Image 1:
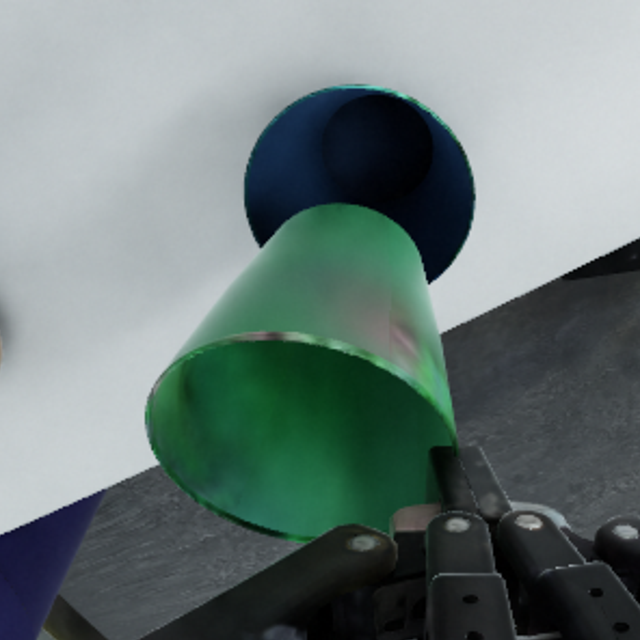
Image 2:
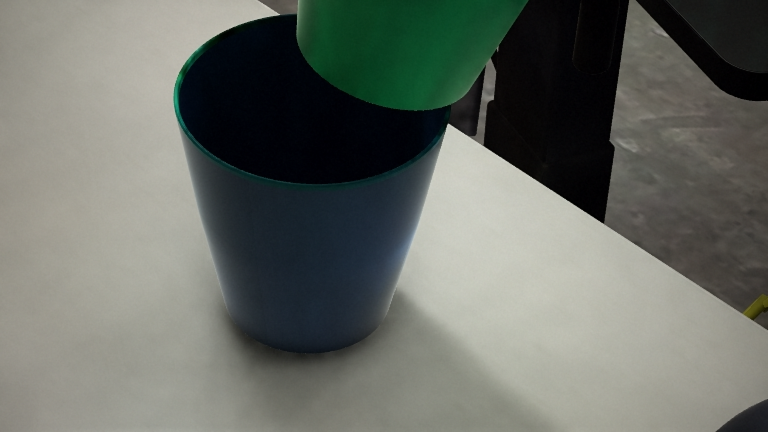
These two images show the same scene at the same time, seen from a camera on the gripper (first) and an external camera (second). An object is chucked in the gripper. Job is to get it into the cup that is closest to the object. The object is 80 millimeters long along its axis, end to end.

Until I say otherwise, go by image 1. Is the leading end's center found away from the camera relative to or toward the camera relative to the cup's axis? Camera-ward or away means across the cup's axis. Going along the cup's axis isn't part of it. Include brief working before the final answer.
Image 1: leading end at [344, 271], cup at [357, 200]
Image 2: leading end at [386, 52], cup at [312, 95]
Let g be the gap along the axis, d the offset away from image 1's camera, and s the offset to the right in image 1
s ≈ 2.8 mm
In image 1 it looks 23.7 mm out along the axis: 0.31 g + 0.95 d - 0.02 s = 23.7
In image 2 it looks 12.8 mm out along the axis: 0.78 g - 0.03 d + 0.62 s = 12.8
Solving: g = 15.0 mm, d = 20.1 mm
Final answer: away

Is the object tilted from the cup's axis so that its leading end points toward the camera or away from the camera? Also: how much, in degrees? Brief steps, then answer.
Leading end at [344, 271]
50 mm back along its center line: [320, 375]
If it were straight, that would be at [322, 344]
The difference has a component of 32.7 px away from the camera
At about 3.13 px/mm, that's 32.7 / 3.13 = 10.4 mm
Its back end leans asin(10.4 / 50) = 12° that way, so its leading end points toward the camera
Final answer: toward, 12°
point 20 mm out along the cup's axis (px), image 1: [351, 219]
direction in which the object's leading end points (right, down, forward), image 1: [0.16, -0.65, 0.74]
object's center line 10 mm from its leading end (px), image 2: [395, 23]
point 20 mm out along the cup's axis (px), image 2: [314, 39]
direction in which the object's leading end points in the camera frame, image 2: [-0.26, 0.74, 0.62]
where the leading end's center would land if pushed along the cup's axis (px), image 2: [383, 93]
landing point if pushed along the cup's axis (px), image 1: [349, 254]

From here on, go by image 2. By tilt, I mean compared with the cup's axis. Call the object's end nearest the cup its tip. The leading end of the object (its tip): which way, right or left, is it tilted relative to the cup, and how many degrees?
Left, 12°
